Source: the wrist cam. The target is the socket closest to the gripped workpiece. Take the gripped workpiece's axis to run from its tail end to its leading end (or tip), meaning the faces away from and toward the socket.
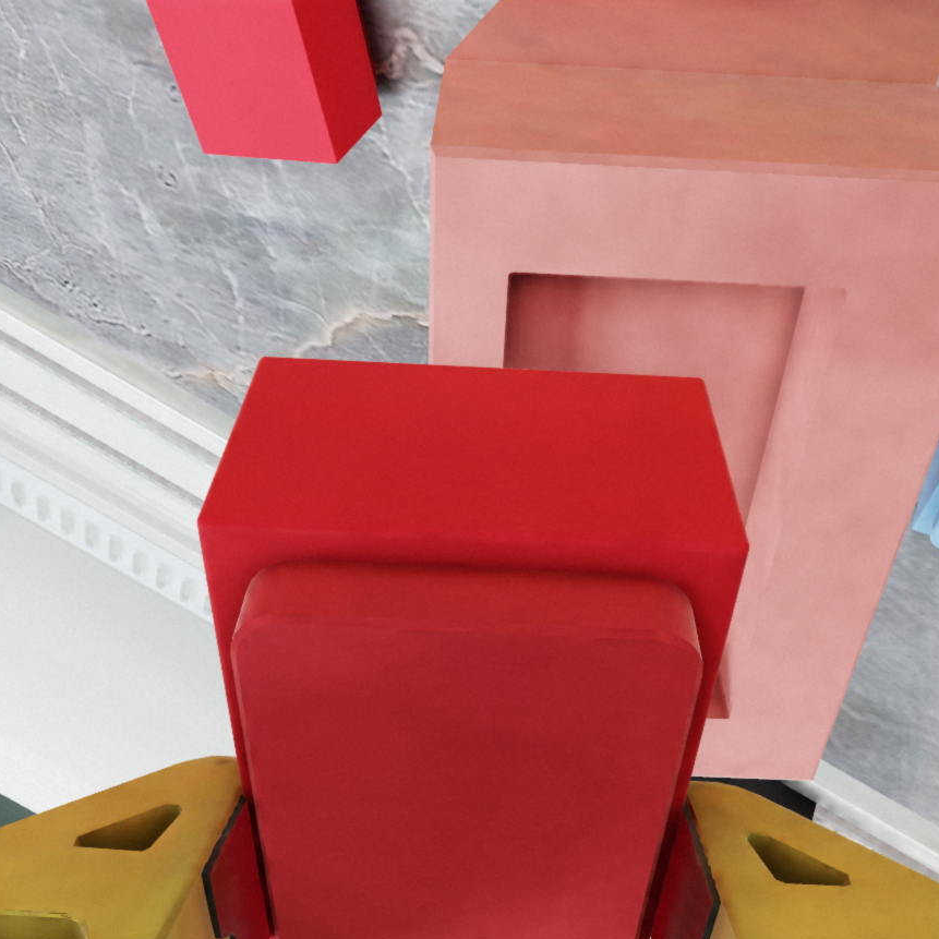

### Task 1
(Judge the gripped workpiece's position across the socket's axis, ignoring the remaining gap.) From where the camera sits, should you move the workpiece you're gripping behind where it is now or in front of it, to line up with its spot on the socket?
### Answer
Behind

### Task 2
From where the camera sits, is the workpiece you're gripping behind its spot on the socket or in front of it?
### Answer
In front

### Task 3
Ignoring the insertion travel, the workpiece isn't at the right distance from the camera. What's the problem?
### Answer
It's too close to the camera.

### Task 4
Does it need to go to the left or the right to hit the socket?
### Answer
right
